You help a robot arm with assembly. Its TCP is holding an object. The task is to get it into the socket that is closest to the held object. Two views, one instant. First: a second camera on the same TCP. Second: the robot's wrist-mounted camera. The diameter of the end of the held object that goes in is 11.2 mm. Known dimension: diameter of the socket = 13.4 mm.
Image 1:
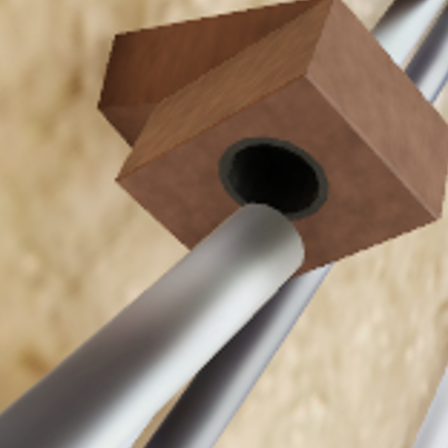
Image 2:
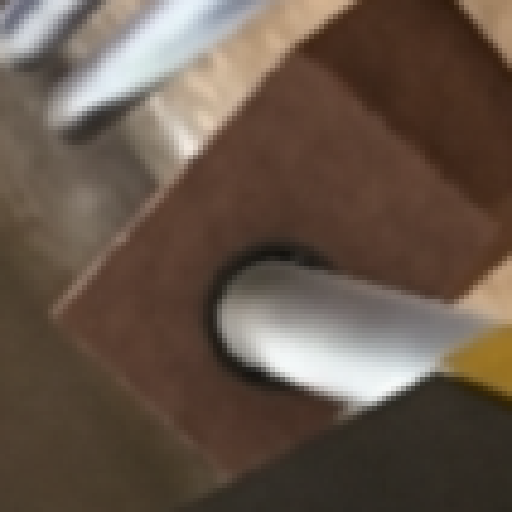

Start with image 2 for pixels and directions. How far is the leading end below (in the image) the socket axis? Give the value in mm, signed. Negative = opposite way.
-0.4

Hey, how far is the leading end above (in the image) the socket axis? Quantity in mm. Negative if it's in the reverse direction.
0.4

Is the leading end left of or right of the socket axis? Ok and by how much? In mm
left, 2.1 mm

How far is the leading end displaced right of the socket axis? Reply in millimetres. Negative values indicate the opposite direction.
-2.1

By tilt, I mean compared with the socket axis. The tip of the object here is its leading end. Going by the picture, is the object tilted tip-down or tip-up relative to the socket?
tip-up
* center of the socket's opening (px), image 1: [272, 180]
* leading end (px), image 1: [267, 239]
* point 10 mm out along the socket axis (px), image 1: [254, 230]
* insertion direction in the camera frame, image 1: [0.25, -0.59, 0.77]
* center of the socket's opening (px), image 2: [278, 315]
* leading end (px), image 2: [269, 314]
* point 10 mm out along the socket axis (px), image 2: [288, 318]
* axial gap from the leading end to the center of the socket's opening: 10.6 mm
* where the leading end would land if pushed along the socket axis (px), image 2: [259, 311]
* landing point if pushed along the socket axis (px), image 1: [286, 186]

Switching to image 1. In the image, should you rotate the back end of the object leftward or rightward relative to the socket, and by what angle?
Rightward, 20°

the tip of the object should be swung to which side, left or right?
left
